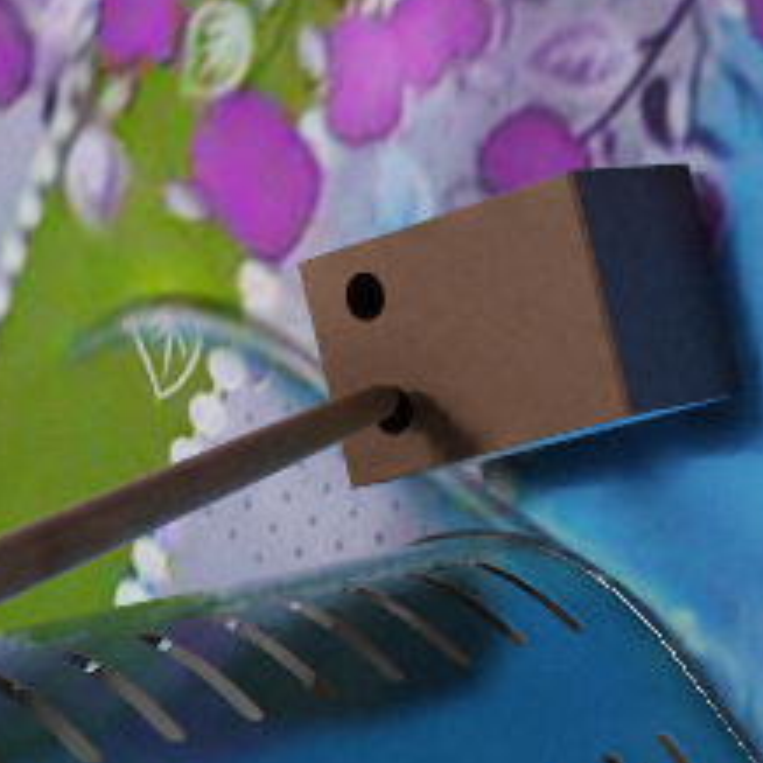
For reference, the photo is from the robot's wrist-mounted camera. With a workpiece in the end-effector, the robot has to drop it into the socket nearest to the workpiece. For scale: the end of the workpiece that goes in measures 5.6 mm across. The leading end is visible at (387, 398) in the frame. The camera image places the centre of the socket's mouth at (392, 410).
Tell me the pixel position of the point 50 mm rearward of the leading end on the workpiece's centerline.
(206, 478)
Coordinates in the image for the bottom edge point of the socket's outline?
(396, 435)
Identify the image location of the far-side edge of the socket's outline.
(373, 414)
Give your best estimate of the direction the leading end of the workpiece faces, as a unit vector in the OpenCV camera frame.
[0.41, -0.22, 0.89]
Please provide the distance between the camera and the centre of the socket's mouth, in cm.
34.9 cm
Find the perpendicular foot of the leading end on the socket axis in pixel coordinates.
(375, 413)
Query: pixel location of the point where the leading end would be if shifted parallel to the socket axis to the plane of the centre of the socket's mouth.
(404, 395)
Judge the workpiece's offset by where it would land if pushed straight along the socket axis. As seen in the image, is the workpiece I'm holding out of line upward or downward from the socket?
upward
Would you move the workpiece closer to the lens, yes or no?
No
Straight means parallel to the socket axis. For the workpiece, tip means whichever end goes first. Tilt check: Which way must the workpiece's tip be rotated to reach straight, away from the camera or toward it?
The tip must be rotated 11° toward the camera.
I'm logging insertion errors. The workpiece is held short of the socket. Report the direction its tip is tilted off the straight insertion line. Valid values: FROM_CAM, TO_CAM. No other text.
FROM_CAM
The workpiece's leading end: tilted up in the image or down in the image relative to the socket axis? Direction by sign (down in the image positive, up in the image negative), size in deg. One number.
-7
